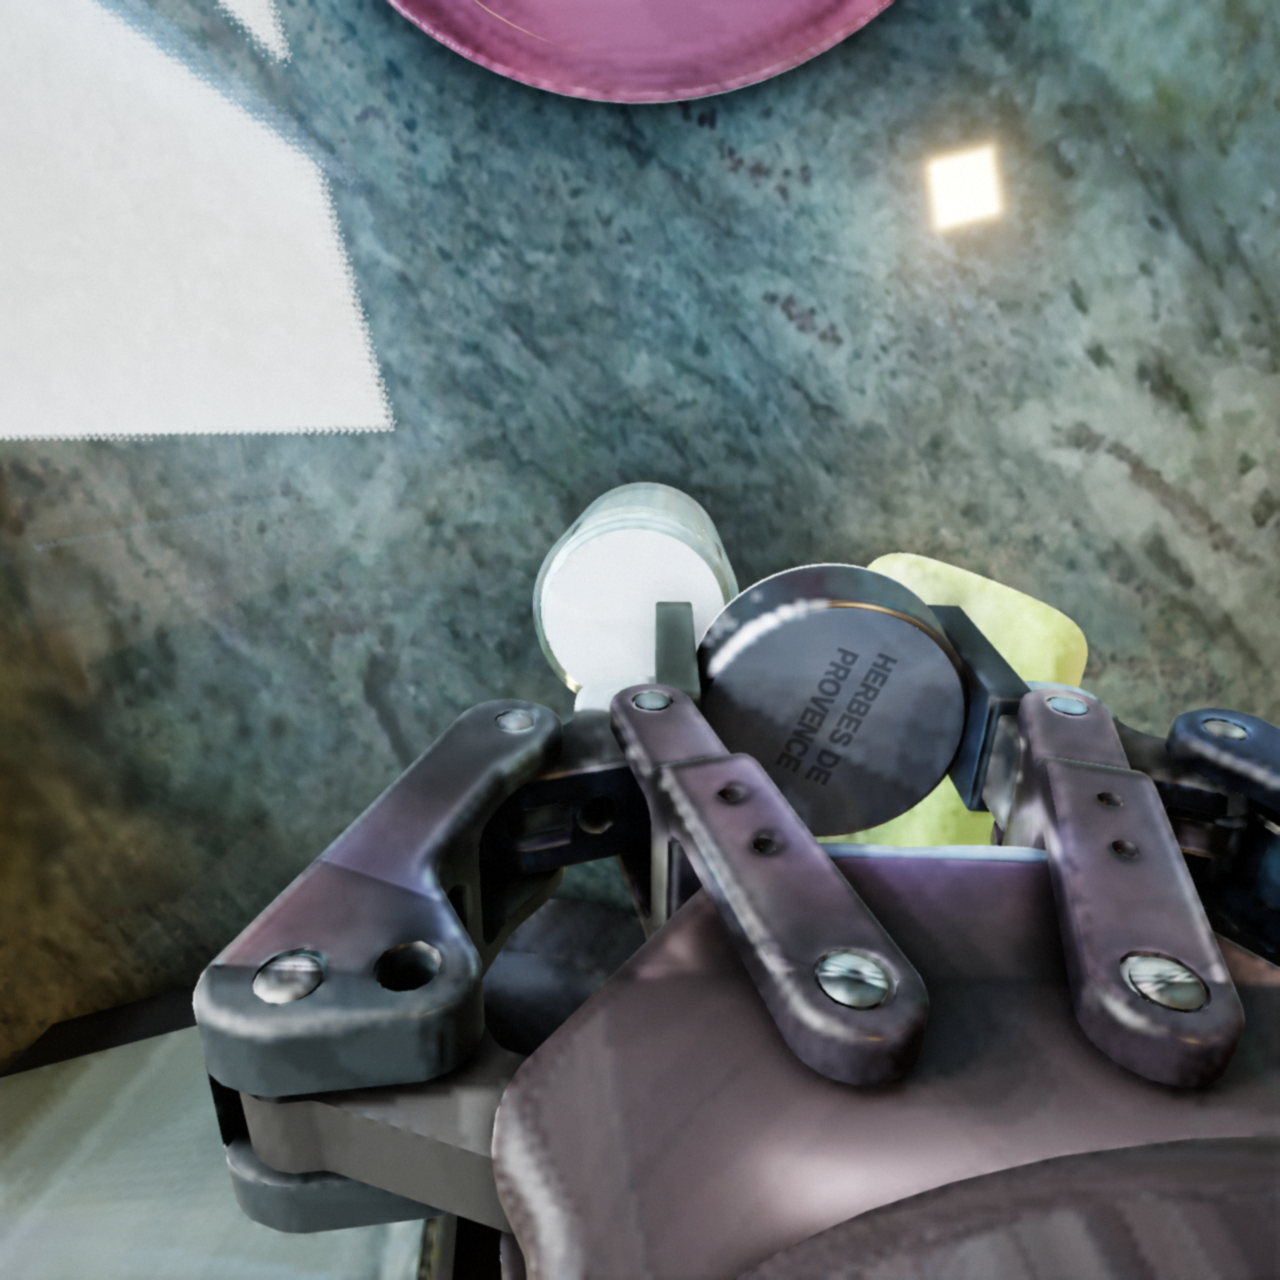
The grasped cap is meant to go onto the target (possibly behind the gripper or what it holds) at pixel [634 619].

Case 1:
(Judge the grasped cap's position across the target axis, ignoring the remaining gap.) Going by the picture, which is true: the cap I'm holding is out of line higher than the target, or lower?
lower
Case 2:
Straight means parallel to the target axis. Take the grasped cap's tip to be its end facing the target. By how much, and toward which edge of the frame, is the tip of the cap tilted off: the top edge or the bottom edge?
12° toward the top edge
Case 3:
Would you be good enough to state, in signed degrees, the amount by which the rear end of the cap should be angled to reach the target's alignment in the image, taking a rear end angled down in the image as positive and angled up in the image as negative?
-12°
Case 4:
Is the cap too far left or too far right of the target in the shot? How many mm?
Right, 32.8 mm
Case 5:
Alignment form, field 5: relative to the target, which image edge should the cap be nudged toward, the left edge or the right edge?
Left edge
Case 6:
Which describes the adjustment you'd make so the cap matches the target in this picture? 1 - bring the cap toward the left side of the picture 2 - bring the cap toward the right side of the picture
1
